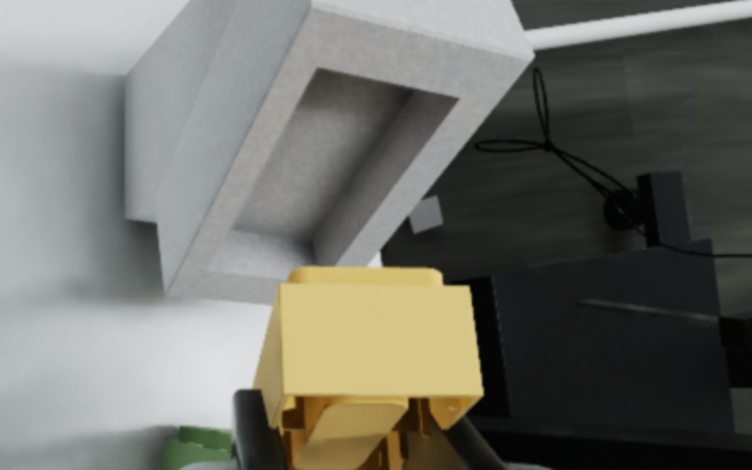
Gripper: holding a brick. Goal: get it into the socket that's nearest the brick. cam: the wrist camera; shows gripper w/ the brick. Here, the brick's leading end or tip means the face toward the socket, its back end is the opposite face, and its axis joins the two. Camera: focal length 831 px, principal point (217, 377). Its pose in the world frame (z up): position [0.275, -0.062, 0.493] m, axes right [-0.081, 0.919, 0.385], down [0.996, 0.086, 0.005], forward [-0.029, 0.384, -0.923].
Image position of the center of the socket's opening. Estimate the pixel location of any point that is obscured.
(319, 193)
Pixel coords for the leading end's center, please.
(337, 335)
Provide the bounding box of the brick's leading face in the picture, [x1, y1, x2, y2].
[257, 264, 446, 386]
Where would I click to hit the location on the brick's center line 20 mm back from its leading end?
(343, 430)
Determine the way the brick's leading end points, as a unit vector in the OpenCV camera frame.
[-0.01, -0.94, 0.35]
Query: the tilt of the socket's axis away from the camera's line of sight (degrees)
50°
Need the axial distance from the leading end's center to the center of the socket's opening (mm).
38.6 mm
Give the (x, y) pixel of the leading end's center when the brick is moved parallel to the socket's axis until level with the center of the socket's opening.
(304, 189)
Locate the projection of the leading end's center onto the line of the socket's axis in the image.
(353, 338)
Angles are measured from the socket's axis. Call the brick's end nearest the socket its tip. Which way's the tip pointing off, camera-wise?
Toward the camera.
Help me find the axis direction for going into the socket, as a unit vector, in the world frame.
[-0.87, 0.00, -0.49]
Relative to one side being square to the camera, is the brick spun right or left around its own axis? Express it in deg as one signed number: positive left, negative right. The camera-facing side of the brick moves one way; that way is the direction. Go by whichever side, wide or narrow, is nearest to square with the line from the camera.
-12
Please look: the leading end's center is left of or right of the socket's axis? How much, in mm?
Left, 3.1 mm
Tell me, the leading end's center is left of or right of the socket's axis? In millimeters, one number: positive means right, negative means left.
-3.1
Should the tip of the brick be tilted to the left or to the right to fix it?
The tip should be tilted to the left.
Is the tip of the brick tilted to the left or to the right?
The tip is tilted to the right.
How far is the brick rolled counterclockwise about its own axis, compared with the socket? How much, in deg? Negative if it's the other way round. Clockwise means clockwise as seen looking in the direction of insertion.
17
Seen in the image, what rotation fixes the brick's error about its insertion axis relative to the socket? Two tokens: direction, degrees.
clockwise 17
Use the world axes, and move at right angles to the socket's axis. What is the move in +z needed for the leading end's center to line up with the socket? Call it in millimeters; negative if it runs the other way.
-0.3
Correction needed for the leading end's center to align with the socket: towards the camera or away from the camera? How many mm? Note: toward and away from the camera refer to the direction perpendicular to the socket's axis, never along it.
Away, 2.6 mm
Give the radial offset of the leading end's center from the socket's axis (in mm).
4.0 mm
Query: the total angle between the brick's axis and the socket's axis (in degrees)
10°
